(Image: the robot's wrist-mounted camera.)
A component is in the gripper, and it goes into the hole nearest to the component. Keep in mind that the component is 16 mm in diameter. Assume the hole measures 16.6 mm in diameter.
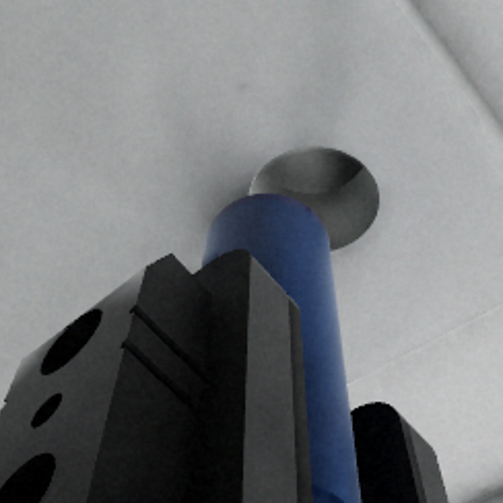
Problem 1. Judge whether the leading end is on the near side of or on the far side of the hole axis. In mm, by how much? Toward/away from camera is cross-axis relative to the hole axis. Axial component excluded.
4 mm to the far side

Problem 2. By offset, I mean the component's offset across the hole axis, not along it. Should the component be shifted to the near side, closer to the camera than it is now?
Yes

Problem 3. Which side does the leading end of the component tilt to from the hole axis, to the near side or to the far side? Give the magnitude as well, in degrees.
10.7 degrees to the far side

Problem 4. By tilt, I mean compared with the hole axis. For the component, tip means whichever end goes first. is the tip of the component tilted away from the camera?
yes
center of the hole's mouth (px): (313, 202)
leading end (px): (267, 248)
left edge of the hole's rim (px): (248, 202)
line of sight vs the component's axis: 28.5 degrees
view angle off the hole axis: 36.1 degrees
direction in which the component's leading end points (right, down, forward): [-0.02, -0.45, 0.89]
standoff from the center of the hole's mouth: 4 mm
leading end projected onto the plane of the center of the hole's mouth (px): (268, 227)
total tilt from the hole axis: 10.7 degrees
